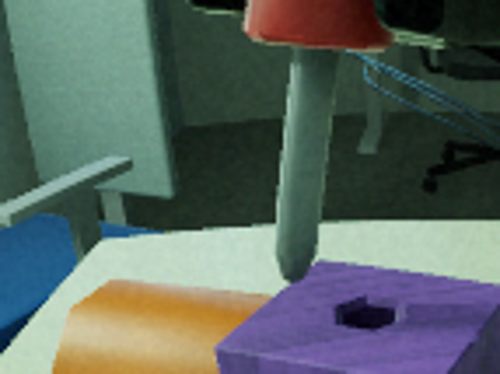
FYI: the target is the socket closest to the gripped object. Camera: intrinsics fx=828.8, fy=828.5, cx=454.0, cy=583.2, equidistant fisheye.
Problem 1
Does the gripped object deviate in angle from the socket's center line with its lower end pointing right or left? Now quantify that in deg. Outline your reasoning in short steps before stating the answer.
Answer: Lower end at (292, 280)
20 mm back along its center line: (312, 85)
If it were straight, that would be at (272, 89)
The difference has a component of 39.7 px right
At about 10.95 px/mm, that's 39.7 / 10.95 = 3.6 mm
Its upper end leans asin(3.6 / 20) = 10° that way, so its lower end points left
Answer: left, 10 degrees

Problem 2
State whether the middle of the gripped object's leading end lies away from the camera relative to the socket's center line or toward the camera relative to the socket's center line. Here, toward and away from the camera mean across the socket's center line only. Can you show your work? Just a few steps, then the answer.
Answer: Lower end at (292, 280), socket at (370, 312)
Gap along the axis ≈ 3.5 mm
Pushed straight in, it lands at (296, 310)
Its miss has a component of 9.1 px away from the camera
Scale that way ≈ 4.32 px/mm
Offset = 9.1 / 4.32 = 2.1 mm
Answer: away

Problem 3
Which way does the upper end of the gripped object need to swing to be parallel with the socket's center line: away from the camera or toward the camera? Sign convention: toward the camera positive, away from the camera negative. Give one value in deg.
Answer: 5

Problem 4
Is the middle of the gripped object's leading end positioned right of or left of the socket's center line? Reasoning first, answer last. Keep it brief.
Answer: Lower end at (292, 280), socket at (370, 312)
Gap along the axis ≈ 3.5 mm
Pushed straight in, it lands at (296, 310)
Its miss has a component of 73.4 px left
Scale that way ≈ 9.79 px/mm
Offset = 73.4 / 9.79 = 7.5 mm
Answer: left

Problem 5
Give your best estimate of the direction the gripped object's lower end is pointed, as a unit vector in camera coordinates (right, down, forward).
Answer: [-0.16, 0.77, 0.62]

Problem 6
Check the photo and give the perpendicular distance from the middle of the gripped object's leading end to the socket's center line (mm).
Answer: 7.8 mm

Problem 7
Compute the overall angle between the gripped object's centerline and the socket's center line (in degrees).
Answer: 12 degrees
